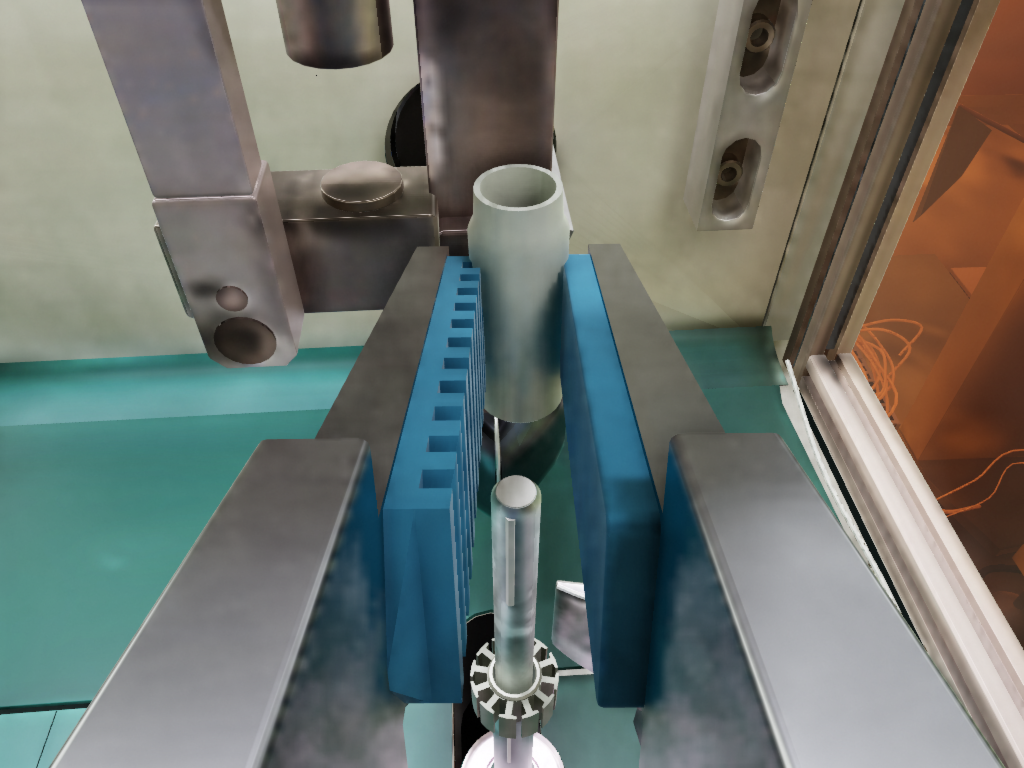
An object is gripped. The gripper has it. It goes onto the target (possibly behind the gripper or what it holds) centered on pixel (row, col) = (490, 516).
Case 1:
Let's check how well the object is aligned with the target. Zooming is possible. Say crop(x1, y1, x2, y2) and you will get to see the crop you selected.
crop(260, 190, 650, 580)
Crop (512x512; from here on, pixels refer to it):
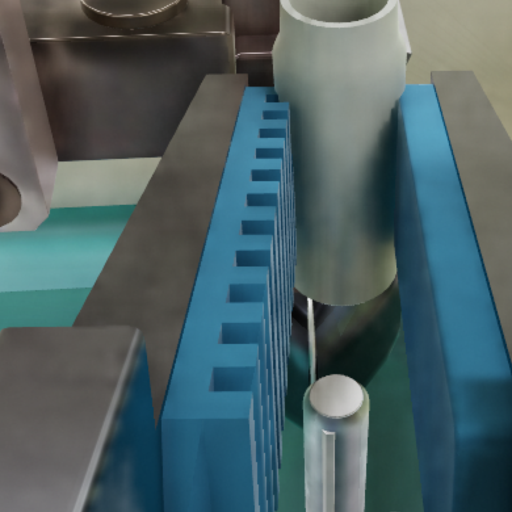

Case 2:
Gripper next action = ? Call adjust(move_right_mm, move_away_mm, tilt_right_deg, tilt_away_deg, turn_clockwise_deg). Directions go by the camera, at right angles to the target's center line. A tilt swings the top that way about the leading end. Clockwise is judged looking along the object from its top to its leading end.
adjust(-0.4, -2.2, 1, 0, 0)
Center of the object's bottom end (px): [341, 268]
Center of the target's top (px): [336, 395]
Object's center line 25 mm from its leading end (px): [339, 55]
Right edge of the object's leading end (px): [397, 268]
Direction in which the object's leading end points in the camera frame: [0.02, 0.71, 0.71]
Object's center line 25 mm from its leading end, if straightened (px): [345, 54]
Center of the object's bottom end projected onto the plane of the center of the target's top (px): [340, 379]
